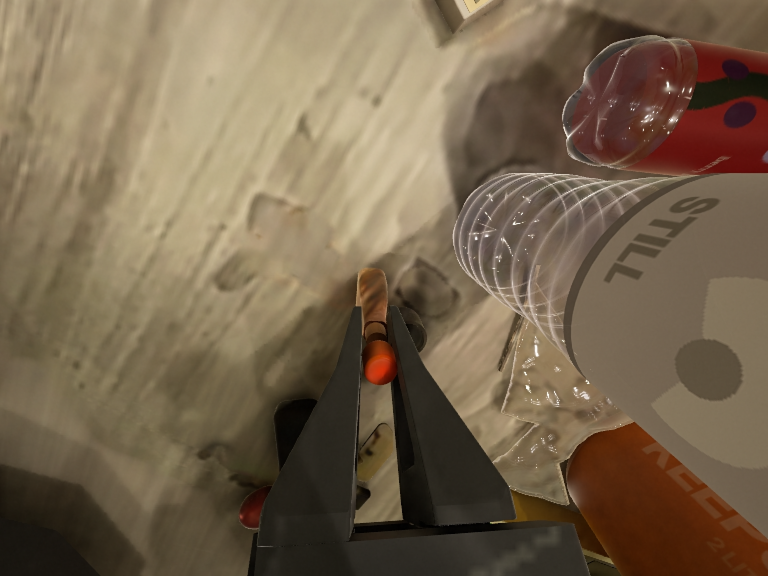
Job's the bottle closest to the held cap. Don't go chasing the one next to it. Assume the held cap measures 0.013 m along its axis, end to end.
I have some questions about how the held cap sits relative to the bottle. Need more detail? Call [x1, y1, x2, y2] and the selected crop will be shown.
[320, 320, 420, 420]
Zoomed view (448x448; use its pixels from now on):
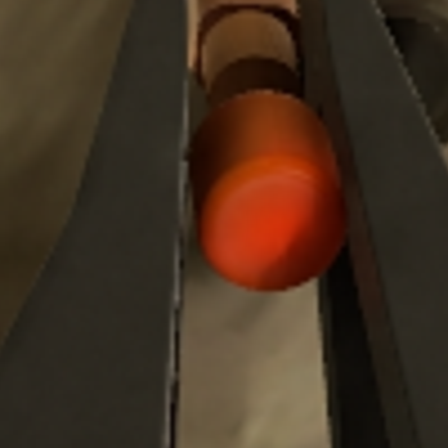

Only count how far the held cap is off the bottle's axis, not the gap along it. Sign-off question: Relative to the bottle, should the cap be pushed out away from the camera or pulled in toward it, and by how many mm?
Out away from the camera, 1.8 mm

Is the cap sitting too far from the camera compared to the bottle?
No

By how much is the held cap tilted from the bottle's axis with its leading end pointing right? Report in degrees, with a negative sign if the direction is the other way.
-1

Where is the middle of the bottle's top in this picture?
(255, 98)

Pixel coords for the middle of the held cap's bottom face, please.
(259, 153)

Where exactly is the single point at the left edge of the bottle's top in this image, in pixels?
(206, 106)

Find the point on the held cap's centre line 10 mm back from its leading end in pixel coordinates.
(269, 209)

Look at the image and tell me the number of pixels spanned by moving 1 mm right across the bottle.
10.5

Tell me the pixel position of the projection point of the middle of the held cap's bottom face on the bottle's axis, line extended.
(266, 169)

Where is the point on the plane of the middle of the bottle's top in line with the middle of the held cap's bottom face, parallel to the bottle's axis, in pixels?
(248, 83)
